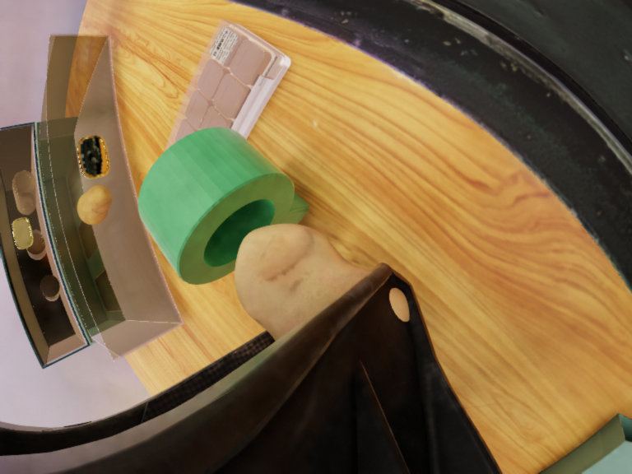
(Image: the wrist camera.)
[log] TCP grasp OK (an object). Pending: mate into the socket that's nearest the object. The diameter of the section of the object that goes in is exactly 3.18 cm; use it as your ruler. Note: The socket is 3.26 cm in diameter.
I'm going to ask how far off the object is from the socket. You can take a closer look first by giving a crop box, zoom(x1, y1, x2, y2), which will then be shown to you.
zoom(140, 110, 370, 340)
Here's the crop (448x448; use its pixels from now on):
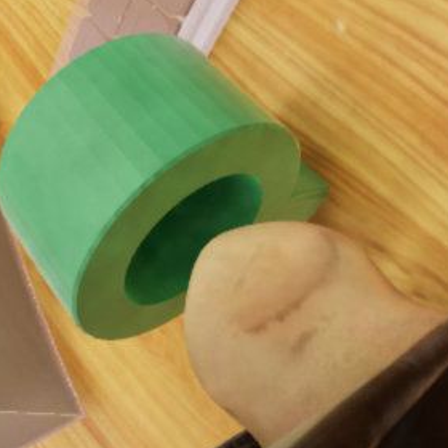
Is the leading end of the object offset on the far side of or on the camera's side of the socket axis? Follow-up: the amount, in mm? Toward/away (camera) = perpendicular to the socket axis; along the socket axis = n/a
Camera's side, 12.8 mm
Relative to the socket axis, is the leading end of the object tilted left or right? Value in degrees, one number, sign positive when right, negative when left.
-1.1
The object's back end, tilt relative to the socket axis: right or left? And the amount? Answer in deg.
Right, 1.1 degrees
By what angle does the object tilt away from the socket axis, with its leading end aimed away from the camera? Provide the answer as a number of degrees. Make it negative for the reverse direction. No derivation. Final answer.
-0.5
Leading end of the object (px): (210, 245)
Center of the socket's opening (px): (196, 242)
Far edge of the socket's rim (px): (218, 265)
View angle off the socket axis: 65.7 degrees
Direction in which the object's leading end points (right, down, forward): [-0.71, -0.67, 0.22]
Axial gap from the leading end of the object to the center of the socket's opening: 7.8 mm
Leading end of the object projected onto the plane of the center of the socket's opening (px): (181, 213)
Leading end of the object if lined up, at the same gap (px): (223, 272)
